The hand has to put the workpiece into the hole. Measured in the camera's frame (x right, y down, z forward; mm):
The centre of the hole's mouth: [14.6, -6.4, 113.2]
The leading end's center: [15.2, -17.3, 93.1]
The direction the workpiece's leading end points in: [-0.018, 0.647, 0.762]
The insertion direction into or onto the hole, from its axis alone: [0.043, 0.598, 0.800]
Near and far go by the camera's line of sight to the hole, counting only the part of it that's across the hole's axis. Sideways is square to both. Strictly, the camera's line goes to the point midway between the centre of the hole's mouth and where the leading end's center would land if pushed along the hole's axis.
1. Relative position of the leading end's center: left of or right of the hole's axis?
Right
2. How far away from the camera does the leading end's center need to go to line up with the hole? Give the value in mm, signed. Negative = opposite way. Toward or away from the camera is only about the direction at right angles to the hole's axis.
3.0
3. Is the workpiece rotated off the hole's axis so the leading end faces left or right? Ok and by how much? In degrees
Left, 3 degrees
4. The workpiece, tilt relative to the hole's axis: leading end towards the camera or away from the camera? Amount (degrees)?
Towards, 4 degrees
